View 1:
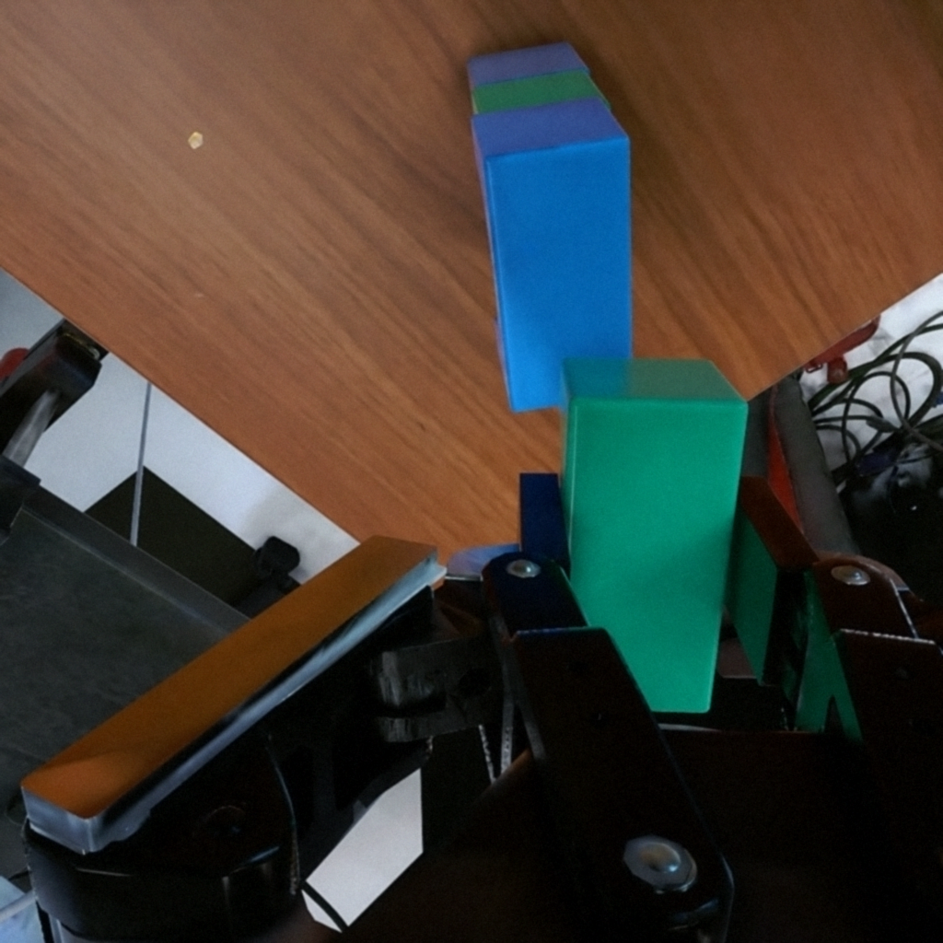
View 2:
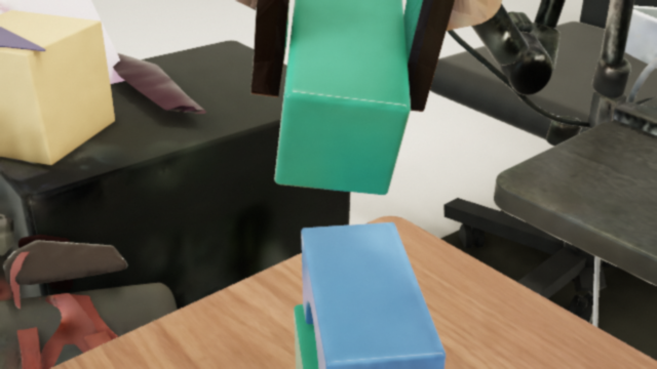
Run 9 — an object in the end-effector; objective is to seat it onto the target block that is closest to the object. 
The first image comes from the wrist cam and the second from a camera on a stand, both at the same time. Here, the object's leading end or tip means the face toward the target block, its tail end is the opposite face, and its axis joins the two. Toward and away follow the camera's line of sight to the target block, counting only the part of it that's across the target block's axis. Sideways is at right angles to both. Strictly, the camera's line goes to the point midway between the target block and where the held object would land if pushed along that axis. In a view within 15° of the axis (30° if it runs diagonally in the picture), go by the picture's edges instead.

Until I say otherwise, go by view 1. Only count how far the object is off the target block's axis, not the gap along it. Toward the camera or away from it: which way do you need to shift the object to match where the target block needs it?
Toward
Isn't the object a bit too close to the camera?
No
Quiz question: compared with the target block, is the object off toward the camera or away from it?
Away from it
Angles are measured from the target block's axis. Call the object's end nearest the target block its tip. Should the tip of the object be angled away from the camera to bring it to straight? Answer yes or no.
no
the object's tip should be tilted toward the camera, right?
yes
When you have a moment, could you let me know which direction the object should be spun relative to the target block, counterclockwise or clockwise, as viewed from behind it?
Counterclockwise
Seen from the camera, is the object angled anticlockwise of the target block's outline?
No
